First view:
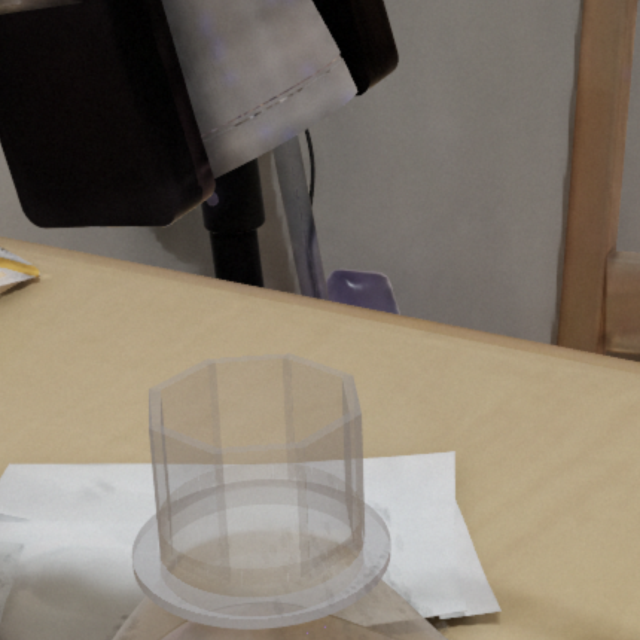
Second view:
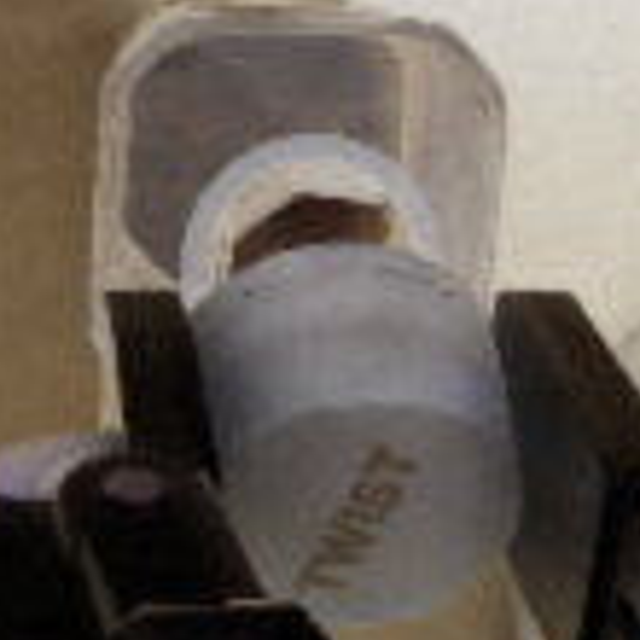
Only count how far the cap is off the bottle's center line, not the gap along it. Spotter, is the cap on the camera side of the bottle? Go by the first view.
No
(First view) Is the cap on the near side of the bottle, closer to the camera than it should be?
No
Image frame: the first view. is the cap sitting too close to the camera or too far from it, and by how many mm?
too far from the camera, 3 mm
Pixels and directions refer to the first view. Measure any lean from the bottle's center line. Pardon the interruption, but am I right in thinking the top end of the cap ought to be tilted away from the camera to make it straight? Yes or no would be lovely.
No
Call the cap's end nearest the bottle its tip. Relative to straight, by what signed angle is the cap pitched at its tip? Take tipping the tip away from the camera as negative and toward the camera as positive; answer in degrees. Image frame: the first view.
+13°
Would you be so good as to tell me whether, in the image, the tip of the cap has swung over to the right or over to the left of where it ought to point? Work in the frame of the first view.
It has swung 23° over to the right.
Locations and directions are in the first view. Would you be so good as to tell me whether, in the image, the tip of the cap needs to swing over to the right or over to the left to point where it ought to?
It needs to swing 23° over to the left.
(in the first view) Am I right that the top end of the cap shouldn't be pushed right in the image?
No
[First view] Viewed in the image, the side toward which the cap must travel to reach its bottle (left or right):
Right
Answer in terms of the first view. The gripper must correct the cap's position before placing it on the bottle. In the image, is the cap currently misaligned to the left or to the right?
To the left
